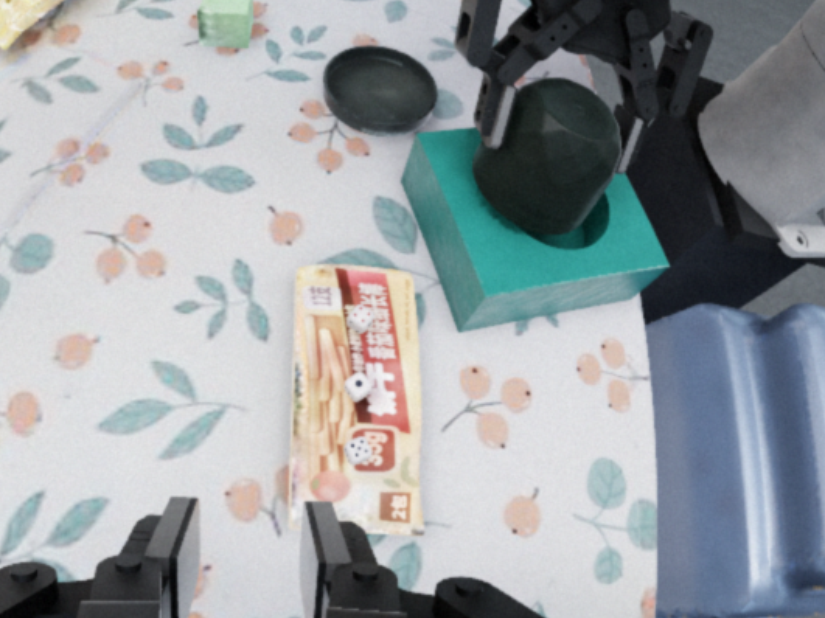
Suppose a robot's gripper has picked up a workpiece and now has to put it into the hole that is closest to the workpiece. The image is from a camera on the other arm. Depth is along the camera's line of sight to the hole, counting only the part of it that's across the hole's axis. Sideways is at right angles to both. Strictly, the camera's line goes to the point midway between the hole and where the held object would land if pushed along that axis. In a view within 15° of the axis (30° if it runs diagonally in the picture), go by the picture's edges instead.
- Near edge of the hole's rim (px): [525, 233]
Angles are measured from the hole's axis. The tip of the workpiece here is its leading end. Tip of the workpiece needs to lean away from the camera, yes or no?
Yes
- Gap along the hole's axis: 5 mm
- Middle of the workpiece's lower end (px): [531, 183]
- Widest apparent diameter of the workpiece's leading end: 128 px
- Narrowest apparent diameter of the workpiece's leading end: 80 px
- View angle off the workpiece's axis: 49 degrees
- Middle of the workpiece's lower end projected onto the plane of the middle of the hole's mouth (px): [528, 187]
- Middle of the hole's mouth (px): [552, 192]
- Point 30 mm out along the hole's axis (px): [571, 165]
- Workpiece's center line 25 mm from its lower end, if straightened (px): [546, 159]
